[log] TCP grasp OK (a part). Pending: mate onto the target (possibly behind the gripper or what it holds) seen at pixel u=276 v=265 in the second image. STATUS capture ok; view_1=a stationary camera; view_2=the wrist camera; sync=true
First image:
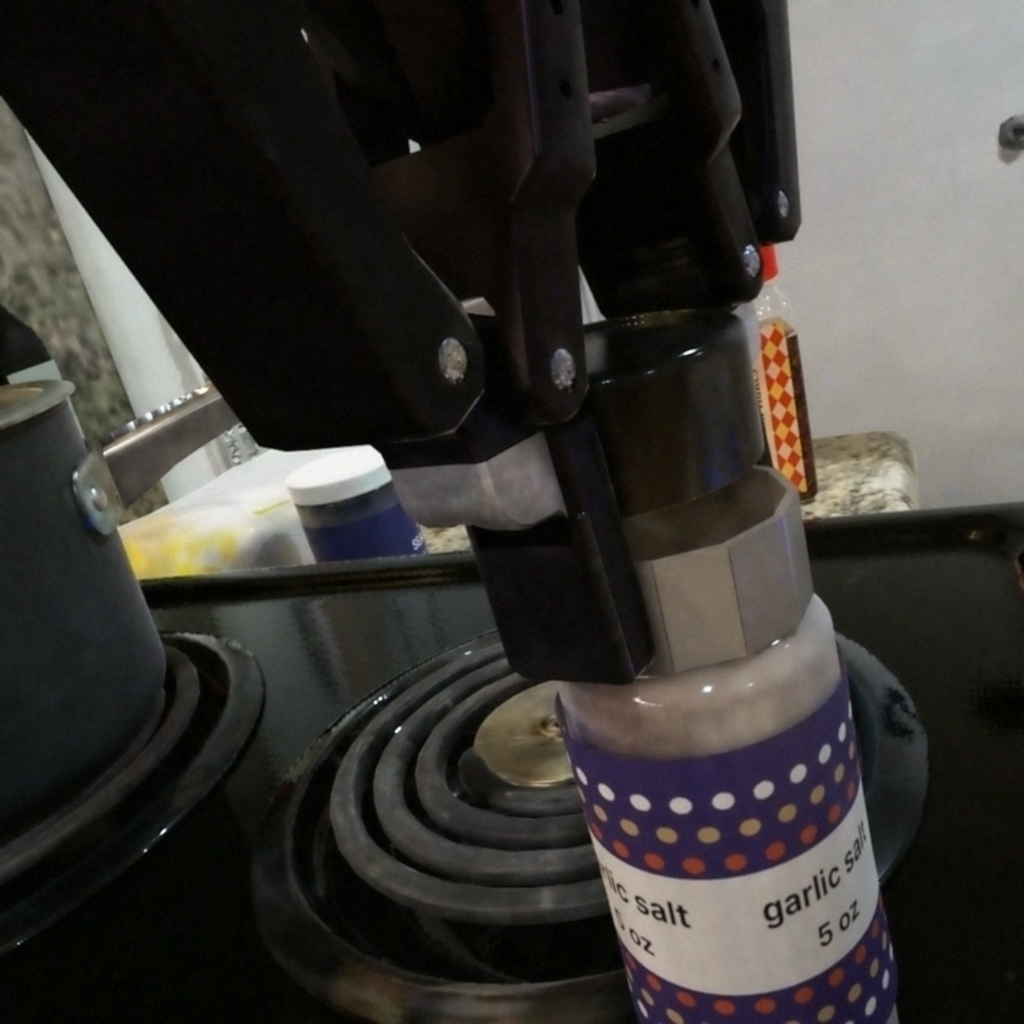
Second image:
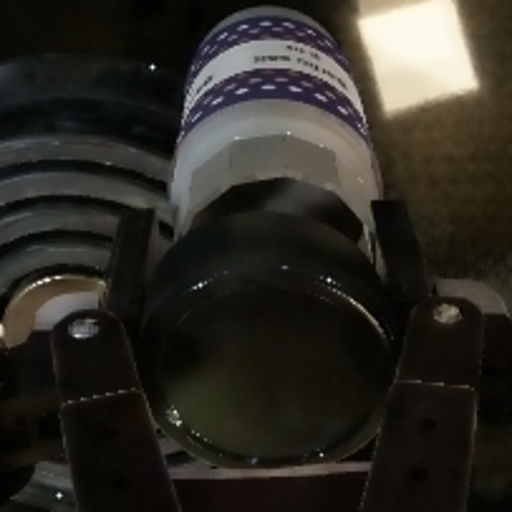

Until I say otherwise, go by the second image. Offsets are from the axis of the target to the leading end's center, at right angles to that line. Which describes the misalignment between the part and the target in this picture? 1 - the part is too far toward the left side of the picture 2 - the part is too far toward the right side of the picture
1
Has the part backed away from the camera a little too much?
Yes
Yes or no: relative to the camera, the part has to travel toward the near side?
Yes
